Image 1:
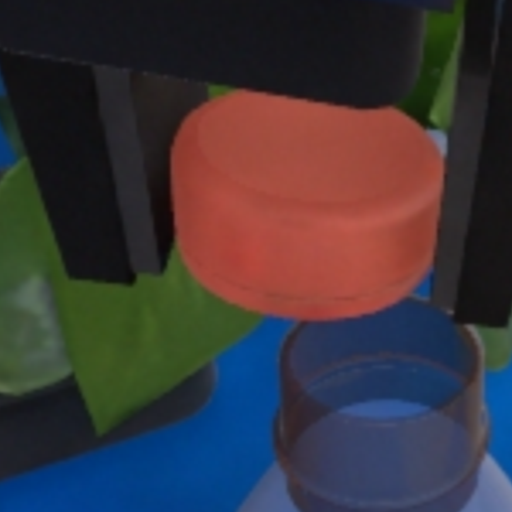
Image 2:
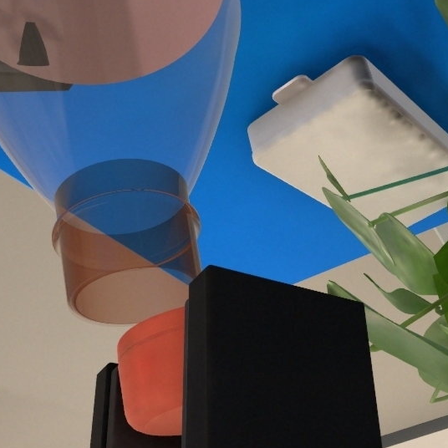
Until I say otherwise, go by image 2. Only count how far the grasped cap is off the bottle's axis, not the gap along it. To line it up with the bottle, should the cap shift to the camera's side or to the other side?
the other side

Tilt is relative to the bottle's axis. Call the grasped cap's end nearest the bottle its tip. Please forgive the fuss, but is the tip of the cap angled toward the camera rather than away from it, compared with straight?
Yes

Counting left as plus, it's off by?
-10.3 mm

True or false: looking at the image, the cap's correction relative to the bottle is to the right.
False
